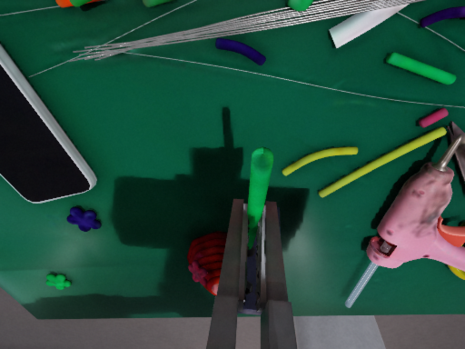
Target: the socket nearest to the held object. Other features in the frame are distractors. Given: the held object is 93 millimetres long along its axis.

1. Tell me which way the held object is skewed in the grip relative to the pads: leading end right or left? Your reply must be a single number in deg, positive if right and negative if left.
0
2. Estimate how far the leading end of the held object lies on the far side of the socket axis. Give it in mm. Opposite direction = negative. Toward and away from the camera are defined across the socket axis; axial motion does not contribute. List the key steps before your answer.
Leading end at (247, 245), socket at (248, 250)
Gap along the axis ≈ 29.3 mm
Pushed straight in, it lands at (244, 258)
Its miss has a component of 8.5 px towards the camera
Scale that way ≈ 1.46 px/mm
Offset = 8.5 / 1.46 = 5.8 mm
Final answer: -5.8
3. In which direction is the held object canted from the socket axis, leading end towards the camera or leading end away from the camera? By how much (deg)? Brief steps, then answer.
If it were straight, the held object would be seen about 17° from end-on
It's seen about 15° from end-on
Its tail end leans 17 - 15 = 2° towards the camera, so its leading end points away from the camera
Final answer: Away, 2 degrees
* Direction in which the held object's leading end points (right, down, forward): [0.00, 0.51, 0.86]
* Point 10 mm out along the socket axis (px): (249, 246)
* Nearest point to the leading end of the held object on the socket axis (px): (251, 236)
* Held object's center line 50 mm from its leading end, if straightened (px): (254, 209)
